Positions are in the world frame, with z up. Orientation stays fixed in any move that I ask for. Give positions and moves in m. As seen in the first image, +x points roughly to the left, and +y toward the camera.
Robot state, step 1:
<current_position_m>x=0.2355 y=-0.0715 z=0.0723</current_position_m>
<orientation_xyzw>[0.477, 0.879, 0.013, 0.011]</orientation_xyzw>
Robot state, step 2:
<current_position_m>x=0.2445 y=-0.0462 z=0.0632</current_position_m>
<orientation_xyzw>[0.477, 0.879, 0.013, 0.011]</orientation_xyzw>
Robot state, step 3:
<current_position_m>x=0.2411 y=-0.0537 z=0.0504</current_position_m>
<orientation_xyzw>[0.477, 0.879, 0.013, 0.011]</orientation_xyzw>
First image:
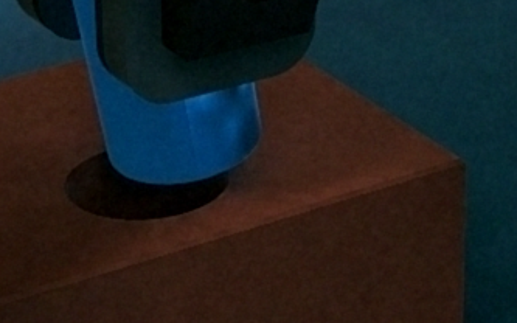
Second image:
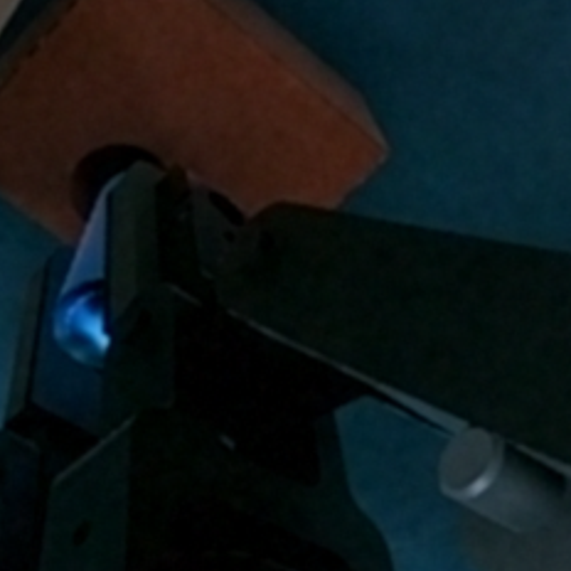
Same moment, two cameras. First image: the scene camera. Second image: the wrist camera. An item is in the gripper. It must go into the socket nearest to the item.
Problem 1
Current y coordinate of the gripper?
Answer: -0.0537 m

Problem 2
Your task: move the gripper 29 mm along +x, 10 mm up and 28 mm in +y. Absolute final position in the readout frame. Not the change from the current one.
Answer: x=0.2701 y=-0.0257 z=0.0604

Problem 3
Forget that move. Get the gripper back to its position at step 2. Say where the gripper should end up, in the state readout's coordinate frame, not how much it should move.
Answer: x=0.2445 y=-0.0462 z=0.0632

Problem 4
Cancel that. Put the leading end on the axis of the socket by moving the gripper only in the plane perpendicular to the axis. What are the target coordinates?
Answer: x=0.2453 y=-0.0503 z=0.0504
